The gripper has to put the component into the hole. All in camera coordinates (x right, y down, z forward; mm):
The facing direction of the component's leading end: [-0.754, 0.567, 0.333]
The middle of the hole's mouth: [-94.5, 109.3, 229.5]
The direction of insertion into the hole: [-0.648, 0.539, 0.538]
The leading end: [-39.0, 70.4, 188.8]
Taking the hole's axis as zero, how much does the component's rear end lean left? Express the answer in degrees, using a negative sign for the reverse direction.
-9
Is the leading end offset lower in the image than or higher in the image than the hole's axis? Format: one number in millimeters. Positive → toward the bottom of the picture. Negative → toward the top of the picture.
1
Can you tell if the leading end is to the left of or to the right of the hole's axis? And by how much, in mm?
6 mm right
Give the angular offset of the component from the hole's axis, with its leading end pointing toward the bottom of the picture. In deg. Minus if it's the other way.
9
